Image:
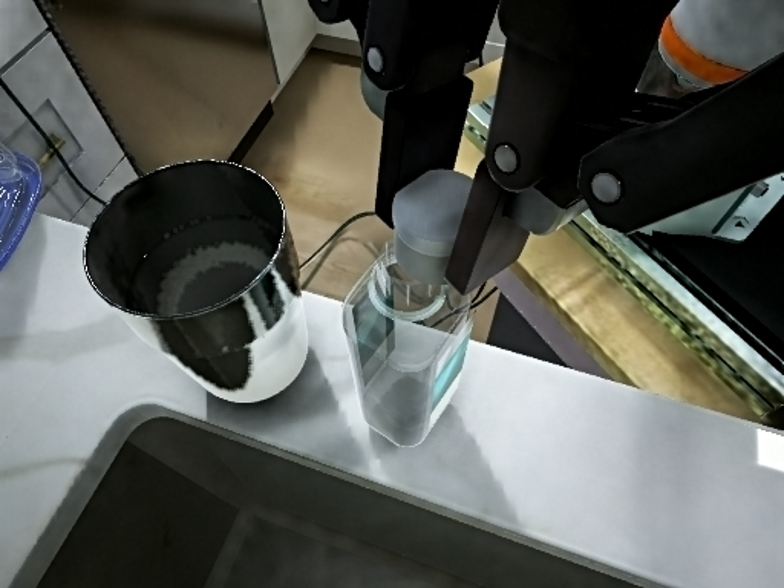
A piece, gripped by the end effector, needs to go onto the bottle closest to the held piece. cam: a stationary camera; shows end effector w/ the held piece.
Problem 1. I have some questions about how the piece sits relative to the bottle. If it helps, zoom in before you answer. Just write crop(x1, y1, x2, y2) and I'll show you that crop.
crop(330, 140, 520, 330)
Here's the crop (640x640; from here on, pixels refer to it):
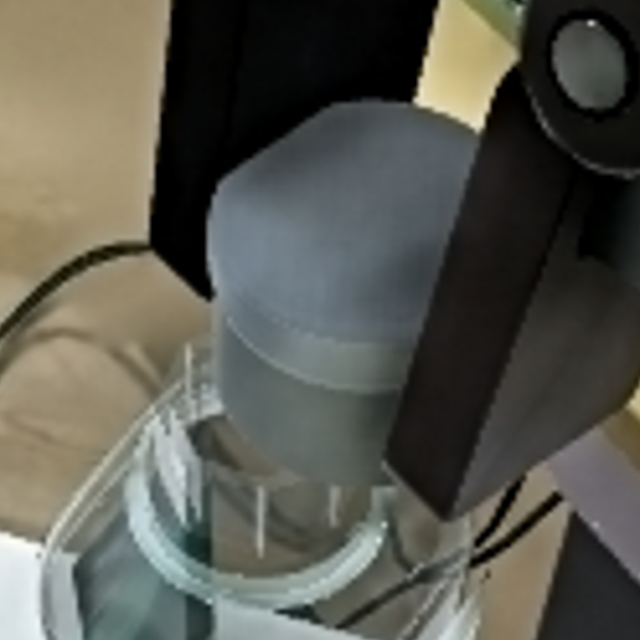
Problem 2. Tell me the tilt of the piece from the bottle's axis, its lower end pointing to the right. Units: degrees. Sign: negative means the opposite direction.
+1
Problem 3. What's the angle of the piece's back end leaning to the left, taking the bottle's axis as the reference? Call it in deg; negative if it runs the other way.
+1
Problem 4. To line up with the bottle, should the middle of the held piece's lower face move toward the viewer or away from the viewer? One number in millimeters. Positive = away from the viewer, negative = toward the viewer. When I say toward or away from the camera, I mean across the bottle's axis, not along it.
+0.7
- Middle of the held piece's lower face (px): [358, 369]
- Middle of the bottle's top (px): [261, 401]
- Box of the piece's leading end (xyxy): [214, 257, 503, 490]
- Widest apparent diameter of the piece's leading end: 289 px
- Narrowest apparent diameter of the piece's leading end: 232 px
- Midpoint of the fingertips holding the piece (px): [384, 325]
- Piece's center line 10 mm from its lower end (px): [364, 292]
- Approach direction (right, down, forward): [0.02, 0.53, 0.85]
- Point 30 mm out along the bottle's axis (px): [265, 151]
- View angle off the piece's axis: 36 degrees
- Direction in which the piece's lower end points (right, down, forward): [0.03, 0.51, 0.86]
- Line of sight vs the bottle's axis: 36 degrees
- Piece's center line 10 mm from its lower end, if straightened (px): [366, 290]
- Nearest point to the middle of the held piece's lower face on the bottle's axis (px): [262, 357]
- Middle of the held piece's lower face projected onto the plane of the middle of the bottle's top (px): [354, 412]
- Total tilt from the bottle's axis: 1 degree
